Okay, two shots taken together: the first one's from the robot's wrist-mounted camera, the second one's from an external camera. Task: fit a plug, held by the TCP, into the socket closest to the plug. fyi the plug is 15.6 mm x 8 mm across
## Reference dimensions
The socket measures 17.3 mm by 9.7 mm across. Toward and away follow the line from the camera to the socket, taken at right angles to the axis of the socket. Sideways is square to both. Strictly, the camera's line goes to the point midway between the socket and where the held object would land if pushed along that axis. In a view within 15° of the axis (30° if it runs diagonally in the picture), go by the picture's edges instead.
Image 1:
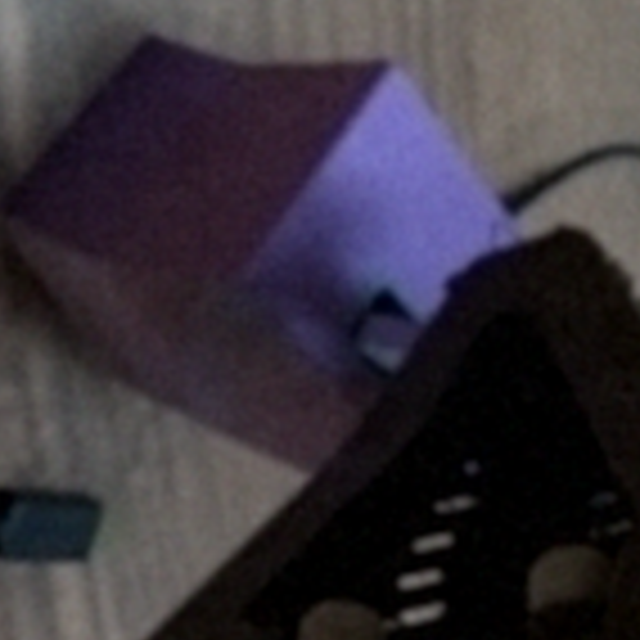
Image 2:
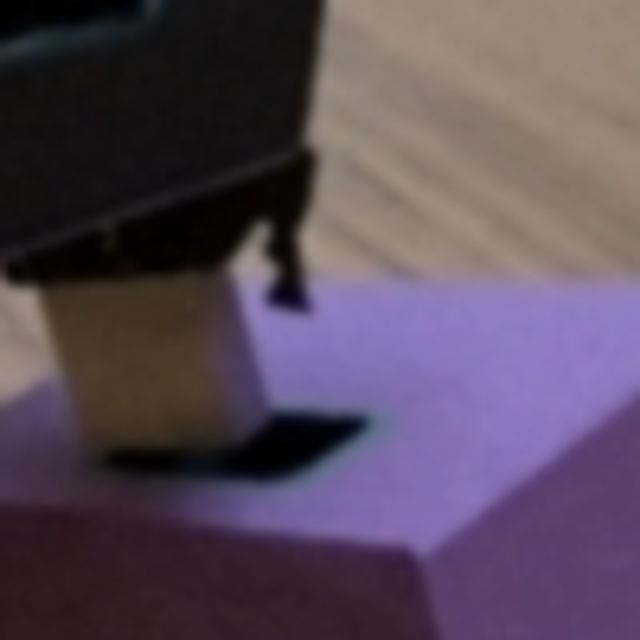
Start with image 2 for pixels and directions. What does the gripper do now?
Turn the plug 11° clockwise, as seen from its back end. Move the plug 3 mm right and 1 mm to the near side. Then slide it straight in.
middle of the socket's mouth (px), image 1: [401, 350]
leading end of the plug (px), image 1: [391, 350]
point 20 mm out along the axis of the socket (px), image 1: [521, 366]
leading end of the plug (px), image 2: [177, 432]
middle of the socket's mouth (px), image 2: [233, 442]
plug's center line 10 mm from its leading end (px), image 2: [133, 282]
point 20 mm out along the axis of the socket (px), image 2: [145, 136]
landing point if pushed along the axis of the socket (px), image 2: [183, 452]
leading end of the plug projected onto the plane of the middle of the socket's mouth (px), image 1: [383, 349]
